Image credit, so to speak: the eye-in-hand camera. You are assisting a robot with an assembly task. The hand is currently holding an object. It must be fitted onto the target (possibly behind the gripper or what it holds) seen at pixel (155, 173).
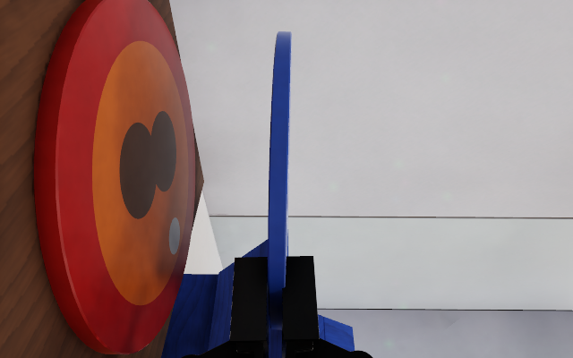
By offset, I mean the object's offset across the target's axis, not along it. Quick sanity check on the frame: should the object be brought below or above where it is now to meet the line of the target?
Above
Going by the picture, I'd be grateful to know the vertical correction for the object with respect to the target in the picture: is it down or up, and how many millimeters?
Up, 1.7 mm
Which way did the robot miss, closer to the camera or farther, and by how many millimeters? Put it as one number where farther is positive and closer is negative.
+19.8 mm
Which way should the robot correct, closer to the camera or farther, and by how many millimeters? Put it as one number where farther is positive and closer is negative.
-19.8 mm
